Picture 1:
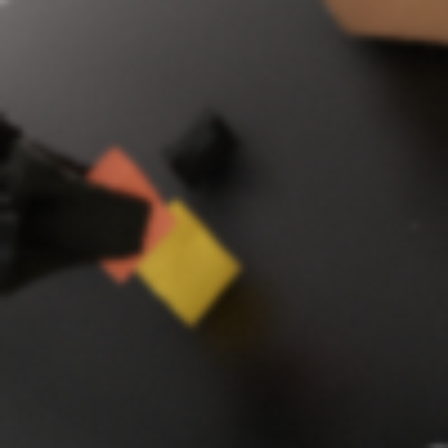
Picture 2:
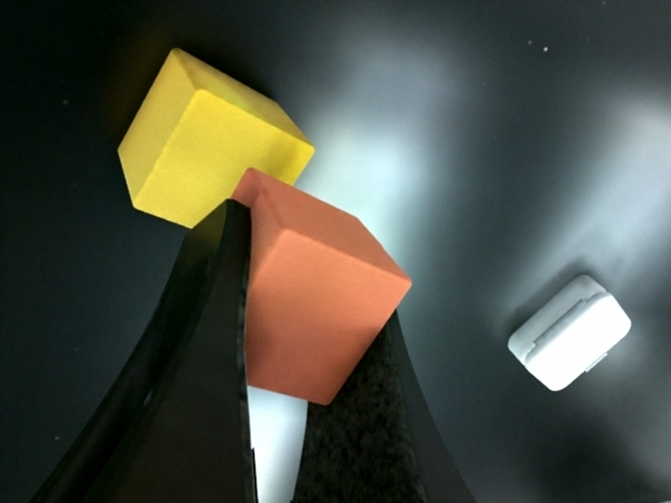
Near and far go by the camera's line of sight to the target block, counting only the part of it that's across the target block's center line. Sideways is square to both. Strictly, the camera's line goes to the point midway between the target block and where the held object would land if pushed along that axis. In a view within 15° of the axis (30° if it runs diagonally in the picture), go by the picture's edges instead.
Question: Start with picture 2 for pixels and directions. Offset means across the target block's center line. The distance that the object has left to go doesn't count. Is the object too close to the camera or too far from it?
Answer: Too far
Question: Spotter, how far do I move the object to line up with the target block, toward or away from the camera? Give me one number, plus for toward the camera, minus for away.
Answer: +14.1 mm
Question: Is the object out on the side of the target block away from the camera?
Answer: Yes
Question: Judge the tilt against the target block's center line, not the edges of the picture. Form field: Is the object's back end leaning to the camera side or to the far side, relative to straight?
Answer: The back end leans 6.2° to the camera side.
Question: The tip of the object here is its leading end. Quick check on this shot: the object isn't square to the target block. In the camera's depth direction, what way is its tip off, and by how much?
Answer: Away from the camera, 6.2°
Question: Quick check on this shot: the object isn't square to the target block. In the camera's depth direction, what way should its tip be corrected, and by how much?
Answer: Toward the camera, 6.2°
